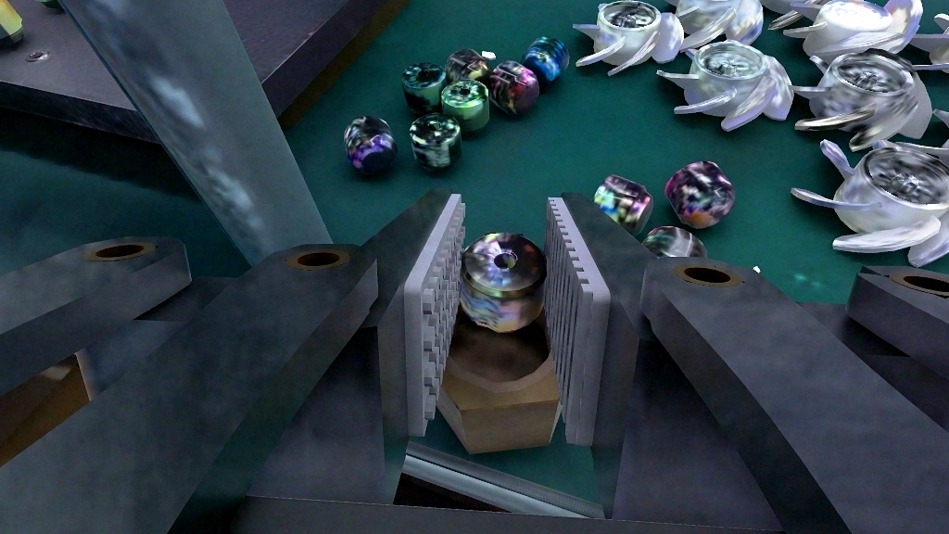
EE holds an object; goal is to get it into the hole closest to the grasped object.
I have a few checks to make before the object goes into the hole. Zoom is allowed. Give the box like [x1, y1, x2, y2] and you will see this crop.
[410, 200, 680, 470]
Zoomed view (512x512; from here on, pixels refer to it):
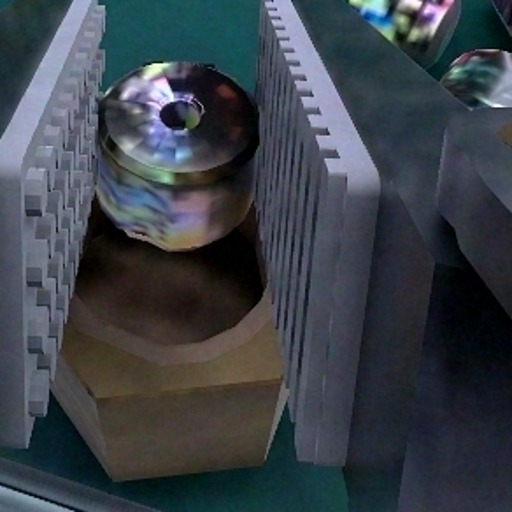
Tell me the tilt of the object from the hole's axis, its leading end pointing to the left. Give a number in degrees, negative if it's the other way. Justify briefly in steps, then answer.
Leading end at (171, 208)
10 mm back along its center line: (176, 154)
If it were straight, that would be at (171, 162)
The difference has a component of 5.8 px to the right
At about 8.66 px/mm, that's 5.8 / 8.66 = 0.7 mm
Its top leans asin(0.7 / 10) = 4° that way, so its leading end points to the left
So: +4
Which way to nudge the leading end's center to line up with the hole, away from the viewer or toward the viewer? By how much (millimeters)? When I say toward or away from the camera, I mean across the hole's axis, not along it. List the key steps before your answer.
Leading end at (171, 208), hole at (169, 248)
Gap along the axis ≈ 0.9 mm
Pushed straight in, it lands at (172, 211)
Its miss has a component of 36.4 px away from the viewer
Scale that way ≈ 7.09 px/mm
Offset = 36.4 / 7.09 = 5.1 mm
So: Toward, 5.1 mm
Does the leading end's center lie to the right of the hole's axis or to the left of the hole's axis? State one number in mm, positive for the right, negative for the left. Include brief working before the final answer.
Leading end at (171, 208), hole at (169, 248)
Gap along the axis ≈ 0.9 mm
Pushed straight in, it lands at (172, 211)
Its miss has a component of 3.7 px to the right
Scale that way ≈ 8.13 px/mm
Offset = 3.7 / 8.13 = 0.5 mm
So: +0.5
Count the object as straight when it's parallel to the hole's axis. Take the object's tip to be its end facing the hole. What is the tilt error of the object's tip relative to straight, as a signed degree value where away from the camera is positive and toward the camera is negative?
-6°
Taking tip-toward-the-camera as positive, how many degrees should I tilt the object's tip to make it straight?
-6 degrees
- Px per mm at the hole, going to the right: 8.2
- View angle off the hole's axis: 29°
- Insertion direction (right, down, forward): [0.05, 0.59, 0.80]
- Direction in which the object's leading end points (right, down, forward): [-0.01, 0.68, 0.73]
